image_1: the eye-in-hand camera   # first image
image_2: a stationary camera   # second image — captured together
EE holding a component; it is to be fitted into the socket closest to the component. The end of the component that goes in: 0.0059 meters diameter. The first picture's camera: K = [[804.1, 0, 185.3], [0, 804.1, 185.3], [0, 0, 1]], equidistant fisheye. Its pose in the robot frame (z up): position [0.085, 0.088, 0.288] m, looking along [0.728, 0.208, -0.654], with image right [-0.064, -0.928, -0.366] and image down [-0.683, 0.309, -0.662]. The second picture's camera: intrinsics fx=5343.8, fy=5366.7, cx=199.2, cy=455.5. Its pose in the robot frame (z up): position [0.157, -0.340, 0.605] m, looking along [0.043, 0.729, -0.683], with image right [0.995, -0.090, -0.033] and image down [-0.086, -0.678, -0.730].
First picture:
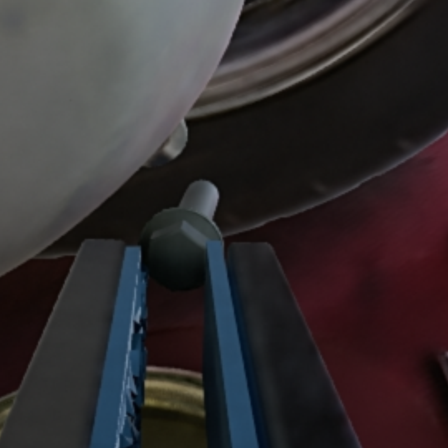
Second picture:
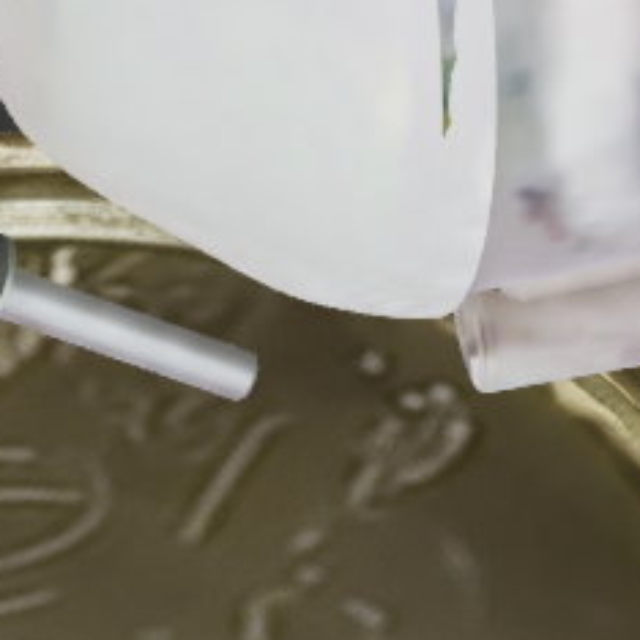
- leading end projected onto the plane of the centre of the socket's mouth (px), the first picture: (172, 108)

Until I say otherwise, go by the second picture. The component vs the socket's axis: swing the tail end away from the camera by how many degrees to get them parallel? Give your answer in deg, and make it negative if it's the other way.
20

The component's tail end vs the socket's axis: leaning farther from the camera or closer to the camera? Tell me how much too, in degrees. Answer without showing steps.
20° closer
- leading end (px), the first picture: (202, 195)
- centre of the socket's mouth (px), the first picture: (153, 140)
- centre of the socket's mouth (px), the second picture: (468, 330)

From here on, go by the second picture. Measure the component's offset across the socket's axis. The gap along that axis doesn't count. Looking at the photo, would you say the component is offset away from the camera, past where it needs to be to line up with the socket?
No

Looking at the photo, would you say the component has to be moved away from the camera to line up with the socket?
Yes
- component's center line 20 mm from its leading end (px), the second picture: (97, 324)
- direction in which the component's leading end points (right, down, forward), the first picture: [0.11, -0.21, 0.97]
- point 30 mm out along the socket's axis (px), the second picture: (222, 377)
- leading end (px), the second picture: (246, 377)

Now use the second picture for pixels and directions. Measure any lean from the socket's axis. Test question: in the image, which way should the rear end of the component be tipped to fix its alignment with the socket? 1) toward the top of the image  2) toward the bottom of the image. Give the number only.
2

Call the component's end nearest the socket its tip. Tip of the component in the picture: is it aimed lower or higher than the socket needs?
lower
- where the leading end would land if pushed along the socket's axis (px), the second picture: (485, 331)
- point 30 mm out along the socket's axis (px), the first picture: (181, 234)
